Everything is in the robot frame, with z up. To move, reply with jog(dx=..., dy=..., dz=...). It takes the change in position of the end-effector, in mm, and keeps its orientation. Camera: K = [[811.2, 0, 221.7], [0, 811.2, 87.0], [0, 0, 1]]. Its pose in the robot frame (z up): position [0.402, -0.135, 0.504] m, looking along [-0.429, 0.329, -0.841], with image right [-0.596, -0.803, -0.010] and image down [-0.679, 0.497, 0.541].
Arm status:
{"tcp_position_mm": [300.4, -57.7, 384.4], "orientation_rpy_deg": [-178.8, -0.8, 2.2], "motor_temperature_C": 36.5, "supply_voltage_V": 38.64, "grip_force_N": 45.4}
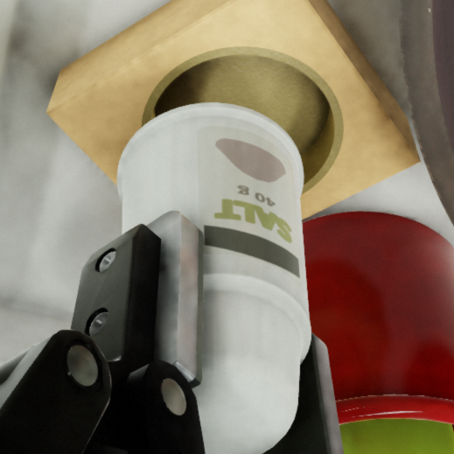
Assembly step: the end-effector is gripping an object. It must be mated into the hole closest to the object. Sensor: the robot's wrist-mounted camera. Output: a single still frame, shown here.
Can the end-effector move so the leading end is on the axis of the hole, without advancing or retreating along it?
jog(dx=-6.6, dy=-5.3, dz=0.0)
